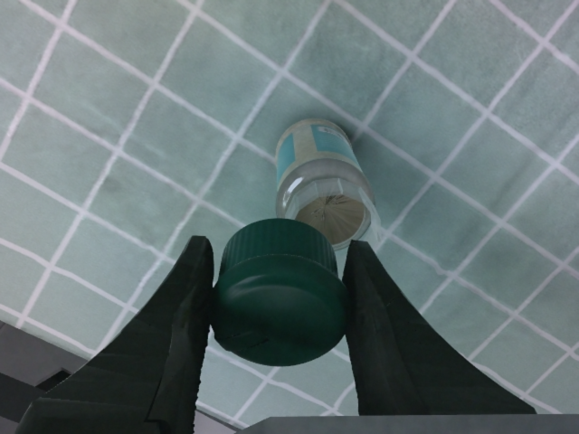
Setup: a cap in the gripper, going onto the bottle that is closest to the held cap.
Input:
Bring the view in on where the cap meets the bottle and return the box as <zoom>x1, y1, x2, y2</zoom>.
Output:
<zoom>110, 90, 450, 430</zoom>
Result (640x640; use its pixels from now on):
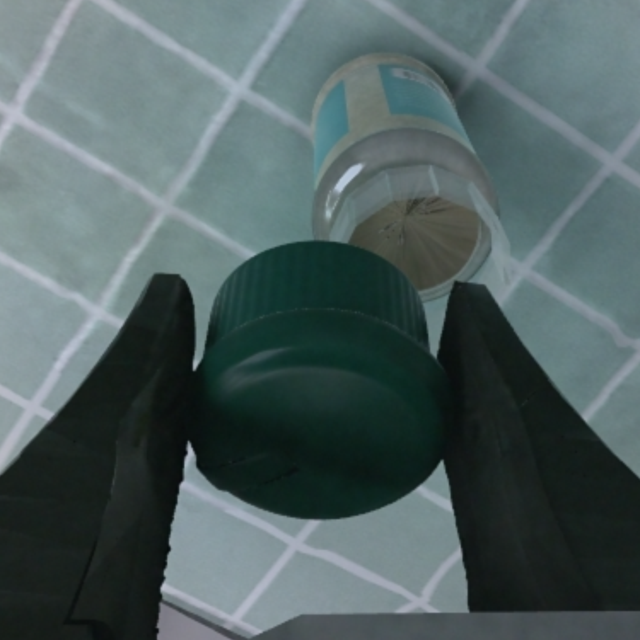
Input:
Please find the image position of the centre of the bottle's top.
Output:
(421, 274)
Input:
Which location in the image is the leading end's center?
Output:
(318, 325)
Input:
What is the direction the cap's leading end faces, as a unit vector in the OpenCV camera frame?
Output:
[0.00, -0.58, 0.81]
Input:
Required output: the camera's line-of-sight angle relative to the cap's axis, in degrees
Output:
41
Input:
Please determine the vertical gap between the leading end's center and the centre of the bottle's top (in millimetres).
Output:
16.3
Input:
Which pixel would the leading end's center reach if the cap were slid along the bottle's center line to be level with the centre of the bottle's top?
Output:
(318, 280)
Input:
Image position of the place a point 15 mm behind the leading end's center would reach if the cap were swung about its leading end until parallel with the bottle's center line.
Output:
(318, 376)
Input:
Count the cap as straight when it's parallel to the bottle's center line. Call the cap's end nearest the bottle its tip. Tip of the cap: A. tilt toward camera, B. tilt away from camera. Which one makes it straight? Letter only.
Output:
B
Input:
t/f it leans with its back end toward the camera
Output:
false
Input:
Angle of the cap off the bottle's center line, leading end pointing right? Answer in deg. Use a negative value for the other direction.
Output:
+3
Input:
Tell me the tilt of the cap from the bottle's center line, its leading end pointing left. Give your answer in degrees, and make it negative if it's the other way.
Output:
-3
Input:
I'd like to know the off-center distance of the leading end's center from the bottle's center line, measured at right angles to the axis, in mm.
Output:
17.6
